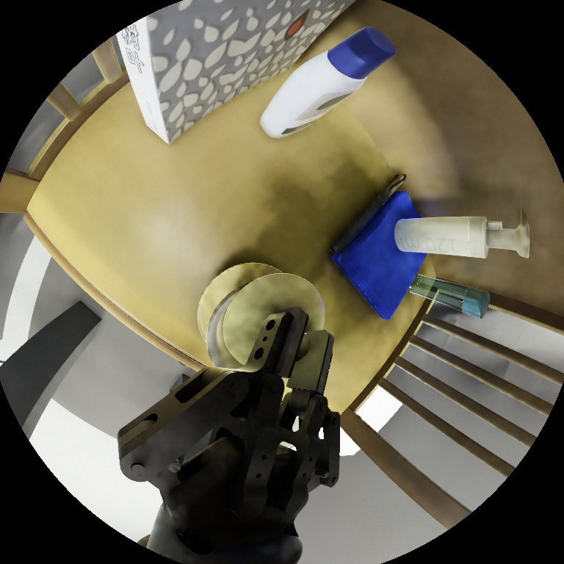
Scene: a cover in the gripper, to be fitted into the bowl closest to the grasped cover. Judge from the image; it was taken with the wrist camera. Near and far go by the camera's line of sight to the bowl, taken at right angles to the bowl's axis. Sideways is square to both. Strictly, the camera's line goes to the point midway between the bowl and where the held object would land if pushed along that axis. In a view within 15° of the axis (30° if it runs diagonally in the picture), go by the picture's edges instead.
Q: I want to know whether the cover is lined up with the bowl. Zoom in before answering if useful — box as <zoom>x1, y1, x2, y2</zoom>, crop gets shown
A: <zoom>140, 190, 350, 400</zoom>
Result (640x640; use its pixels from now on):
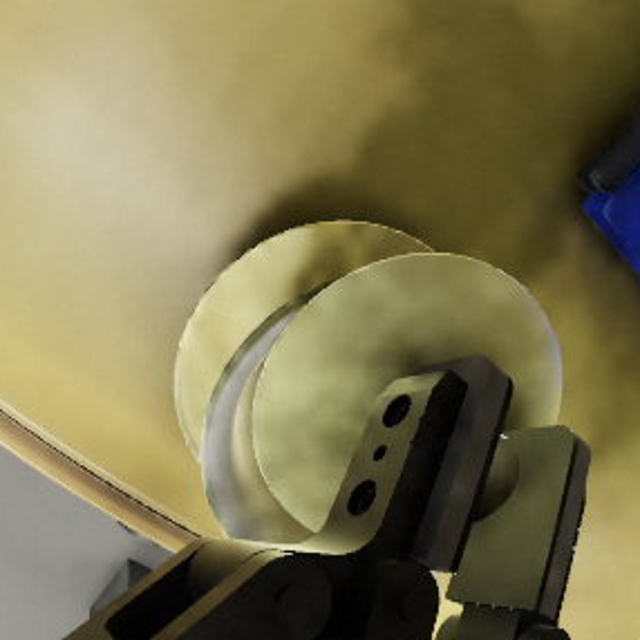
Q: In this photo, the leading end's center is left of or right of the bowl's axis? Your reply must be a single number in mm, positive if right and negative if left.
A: 10.6
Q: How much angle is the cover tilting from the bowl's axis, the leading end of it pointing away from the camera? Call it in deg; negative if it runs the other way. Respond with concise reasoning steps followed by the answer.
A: Leading end at (418, 414)
10 mm back along its center line: (434, 435)
If it were straight, that would be at (435, 433)
The difference has a component of 0.2 px farther from the camera
At about 3.81 px/mm, that's 0.2 / 3.81 = 0.1 mm
Its tail end leans asin(0.1 / 10) = 1° that way, so its leading end points closer to the camera
So: -1
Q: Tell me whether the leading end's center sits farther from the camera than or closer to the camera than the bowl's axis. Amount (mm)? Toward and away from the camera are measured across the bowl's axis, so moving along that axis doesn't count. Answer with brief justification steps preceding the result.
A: Leading end at (418, 414), bowl at (387, 449)
Gap along the axis ≈ 6.6 mm
Pushed straight in, it lands at (407, 403)
Its miss has a component of 23.5 px closer to the camera
Scale that way ≈ 3.54 px/mm
Offset = 23.5 / 3.54 = 6.6 mm
So: 6.6 mm closer
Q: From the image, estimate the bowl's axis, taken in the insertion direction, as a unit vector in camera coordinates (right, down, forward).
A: [-0.39, -0.22, 0.90]
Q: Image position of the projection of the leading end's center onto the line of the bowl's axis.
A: (397, 462)
